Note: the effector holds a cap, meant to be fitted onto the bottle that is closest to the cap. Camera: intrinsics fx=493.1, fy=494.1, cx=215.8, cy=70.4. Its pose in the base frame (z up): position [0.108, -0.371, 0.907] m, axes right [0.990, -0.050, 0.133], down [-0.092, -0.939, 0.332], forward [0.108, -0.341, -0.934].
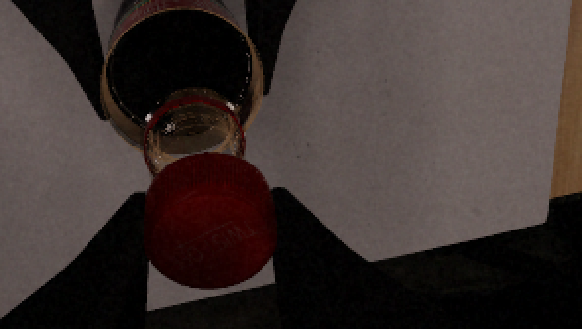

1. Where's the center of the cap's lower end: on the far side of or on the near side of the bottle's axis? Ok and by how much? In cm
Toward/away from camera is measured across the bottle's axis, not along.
0.17 cm to the near side
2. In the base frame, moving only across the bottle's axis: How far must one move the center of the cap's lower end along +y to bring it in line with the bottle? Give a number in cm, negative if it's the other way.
-0.18
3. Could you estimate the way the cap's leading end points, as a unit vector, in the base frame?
[0.10, 0.08, -0.99]
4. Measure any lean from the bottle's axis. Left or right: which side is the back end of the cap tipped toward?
Left
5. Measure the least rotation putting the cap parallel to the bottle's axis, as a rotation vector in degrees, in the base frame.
[-5, 6, 0]
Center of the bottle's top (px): (198, 168)
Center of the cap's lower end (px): (209, 204)
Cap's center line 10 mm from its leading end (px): (210, 234)
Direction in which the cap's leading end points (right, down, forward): [-0.04, -0.41, 0.91]
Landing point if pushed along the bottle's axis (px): (200, 162)
